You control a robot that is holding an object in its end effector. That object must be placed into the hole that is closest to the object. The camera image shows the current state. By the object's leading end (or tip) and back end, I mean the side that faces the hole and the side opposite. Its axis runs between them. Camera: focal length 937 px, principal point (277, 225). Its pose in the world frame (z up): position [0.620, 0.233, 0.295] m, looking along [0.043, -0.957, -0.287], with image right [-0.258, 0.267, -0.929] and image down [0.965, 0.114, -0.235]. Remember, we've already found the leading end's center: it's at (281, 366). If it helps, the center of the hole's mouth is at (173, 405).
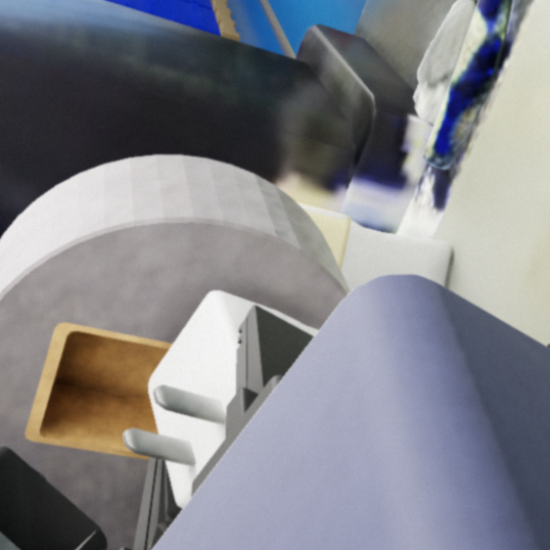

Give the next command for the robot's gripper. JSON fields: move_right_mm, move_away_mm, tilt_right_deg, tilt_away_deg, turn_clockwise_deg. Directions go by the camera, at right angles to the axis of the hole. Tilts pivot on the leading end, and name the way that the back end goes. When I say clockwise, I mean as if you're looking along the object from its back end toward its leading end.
{"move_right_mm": -29.2, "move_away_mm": 10.0, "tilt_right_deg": -6, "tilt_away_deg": -9, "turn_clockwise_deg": -13}

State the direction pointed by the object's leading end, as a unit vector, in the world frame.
[-0.43, -0.89, 0.16]

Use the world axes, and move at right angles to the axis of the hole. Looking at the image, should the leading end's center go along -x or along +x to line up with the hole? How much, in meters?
+x, 0.0210 m

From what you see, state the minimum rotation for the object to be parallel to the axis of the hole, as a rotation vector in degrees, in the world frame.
[9, -3, 6]

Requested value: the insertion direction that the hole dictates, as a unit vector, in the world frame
[-0.34, -0.94, 0.00]

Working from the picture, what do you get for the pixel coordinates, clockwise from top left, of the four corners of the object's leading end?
(210, 284), (406, 353), (339, 434), (144, 380)

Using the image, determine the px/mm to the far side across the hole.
3.1

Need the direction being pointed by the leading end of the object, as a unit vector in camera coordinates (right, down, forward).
[-0.28, -0.55, 0.79]

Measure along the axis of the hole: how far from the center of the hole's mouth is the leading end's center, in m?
0.0063 m

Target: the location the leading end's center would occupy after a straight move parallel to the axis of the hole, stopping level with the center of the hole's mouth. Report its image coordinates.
(277, 352)

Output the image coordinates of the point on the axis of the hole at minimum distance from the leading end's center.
(175, 420)
